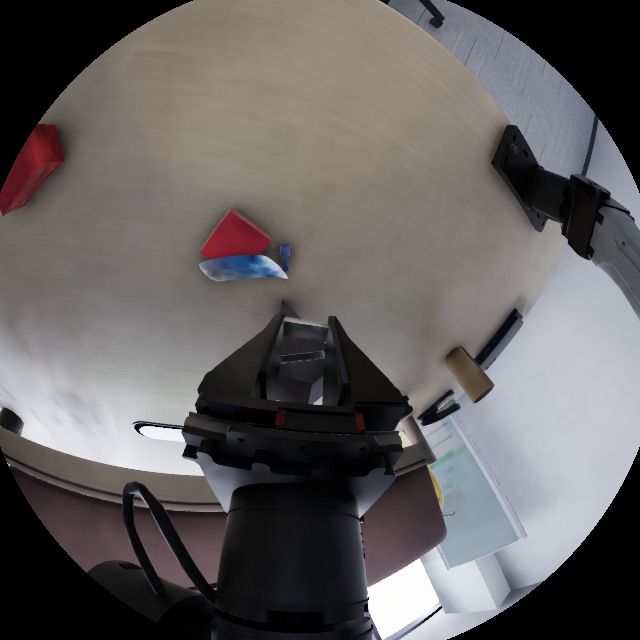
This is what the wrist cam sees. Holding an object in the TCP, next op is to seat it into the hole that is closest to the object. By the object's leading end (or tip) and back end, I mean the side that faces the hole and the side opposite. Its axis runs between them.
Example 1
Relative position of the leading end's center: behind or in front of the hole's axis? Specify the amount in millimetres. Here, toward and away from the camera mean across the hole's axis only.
0 mm
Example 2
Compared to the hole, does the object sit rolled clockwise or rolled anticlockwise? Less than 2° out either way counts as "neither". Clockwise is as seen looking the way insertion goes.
clockwise
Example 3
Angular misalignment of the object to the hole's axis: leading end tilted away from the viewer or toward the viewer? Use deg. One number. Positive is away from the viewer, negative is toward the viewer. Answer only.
-7
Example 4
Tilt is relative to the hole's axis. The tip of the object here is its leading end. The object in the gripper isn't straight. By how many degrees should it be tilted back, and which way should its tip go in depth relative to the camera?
7°, tip away from the camera
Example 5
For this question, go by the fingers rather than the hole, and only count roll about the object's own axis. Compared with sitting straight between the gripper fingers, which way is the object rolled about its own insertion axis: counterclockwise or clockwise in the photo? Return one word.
clockwise
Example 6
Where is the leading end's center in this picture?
(305, 336)
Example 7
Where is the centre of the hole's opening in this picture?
(302, 357)
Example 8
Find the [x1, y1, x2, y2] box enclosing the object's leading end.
[282, 330, 327, 342]
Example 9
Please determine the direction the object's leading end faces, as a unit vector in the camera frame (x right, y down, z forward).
[-0.14, 0.85, 0.50]
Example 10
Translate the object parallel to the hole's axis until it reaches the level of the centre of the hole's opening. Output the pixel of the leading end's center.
(302, 357)
